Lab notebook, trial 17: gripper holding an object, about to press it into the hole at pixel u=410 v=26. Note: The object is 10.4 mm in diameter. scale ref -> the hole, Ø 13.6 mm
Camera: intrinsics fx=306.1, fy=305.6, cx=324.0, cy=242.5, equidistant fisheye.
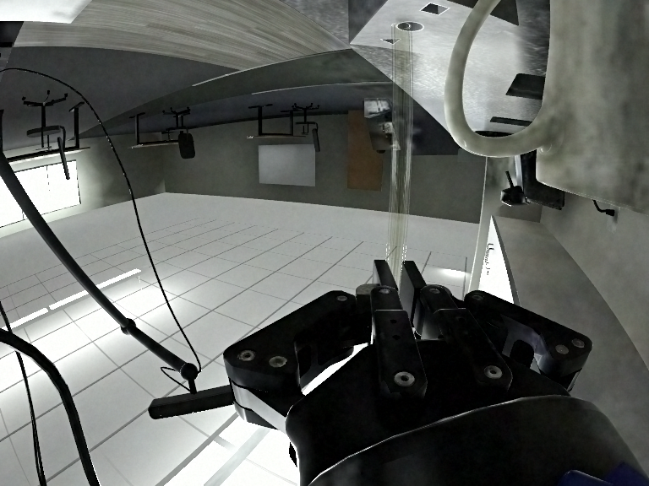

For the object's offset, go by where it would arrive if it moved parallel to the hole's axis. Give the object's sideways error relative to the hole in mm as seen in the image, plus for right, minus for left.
-4.6 mm
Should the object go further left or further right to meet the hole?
right
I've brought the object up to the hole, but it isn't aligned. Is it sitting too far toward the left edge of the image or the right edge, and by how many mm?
The left edge, 4.6 mm
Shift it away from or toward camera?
Away
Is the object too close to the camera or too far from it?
Too close
